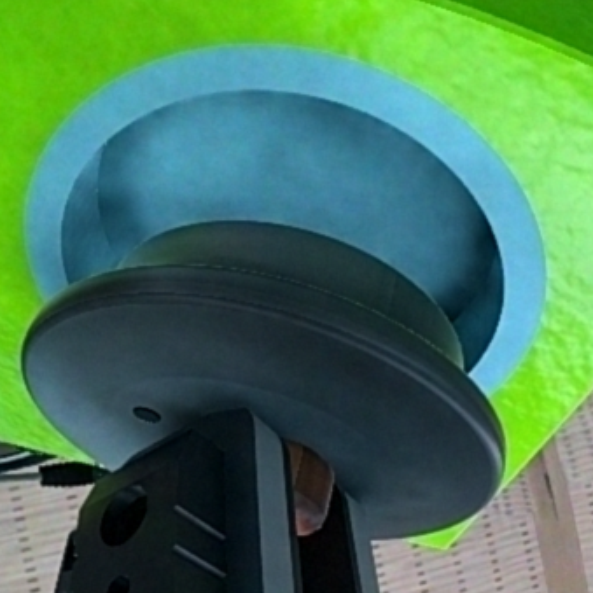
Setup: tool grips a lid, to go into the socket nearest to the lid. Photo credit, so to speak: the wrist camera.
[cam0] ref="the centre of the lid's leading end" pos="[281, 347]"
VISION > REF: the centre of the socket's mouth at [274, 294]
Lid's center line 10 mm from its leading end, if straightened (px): [268, 404]
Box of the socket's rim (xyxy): [61, 89, 502, 429]

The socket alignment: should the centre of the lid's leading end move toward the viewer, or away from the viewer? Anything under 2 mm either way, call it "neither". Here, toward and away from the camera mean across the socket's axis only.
Toward

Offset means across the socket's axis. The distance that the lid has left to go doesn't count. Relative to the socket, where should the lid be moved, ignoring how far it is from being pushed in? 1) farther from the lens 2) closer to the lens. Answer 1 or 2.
2
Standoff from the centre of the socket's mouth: 7.0 mm

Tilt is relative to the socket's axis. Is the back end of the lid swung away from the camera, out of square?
Yes

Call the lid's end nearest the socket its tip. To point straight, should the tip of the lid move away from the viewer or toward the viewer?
away
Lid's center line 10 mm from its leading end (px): [263, 410]
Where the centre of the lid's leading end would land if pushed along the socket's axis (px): [289, 311]
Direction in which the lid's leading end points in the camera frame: [0.21, -0.89, 0.40]

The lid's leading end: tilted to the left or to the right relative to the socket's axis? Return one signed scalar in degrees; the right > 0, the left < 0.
3

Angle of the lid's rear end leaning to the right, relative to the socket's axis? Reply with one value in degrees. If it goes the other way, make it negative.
-3
